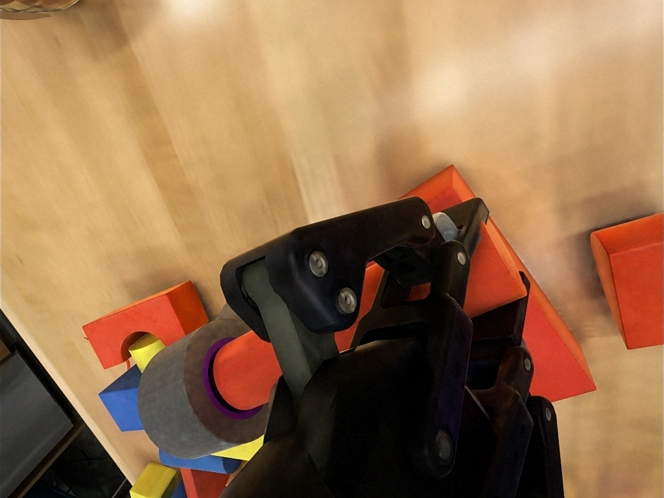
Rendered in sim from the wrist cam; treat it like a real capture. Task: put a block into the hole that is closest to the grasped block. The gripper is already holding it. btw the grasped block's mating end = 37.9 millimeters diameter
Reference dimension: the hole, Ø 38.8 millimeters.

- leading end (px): (240, 375)
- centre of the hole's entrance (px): (237, 376)
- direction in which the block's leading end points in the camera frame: [-0.78, 0.45, 0.43]
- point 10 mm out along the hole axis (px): (249, 371)
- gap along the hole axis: 2.3 mm
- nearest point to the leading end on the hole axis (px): (240, 375)
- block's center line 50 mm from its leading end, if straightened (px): (305, 346)
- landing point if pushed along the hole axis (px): (237, 376)

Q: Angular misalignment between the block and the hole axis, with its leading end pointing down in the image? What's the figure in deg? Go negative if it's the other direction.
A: 1

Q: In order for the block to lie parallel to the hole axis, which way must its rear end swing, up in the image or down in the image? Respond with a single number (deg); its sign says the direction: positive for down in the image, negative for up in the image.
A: 1

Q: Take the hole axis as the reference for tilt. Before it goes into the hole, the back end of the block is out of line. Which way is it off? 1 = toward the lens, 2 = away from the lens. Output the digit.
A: 2
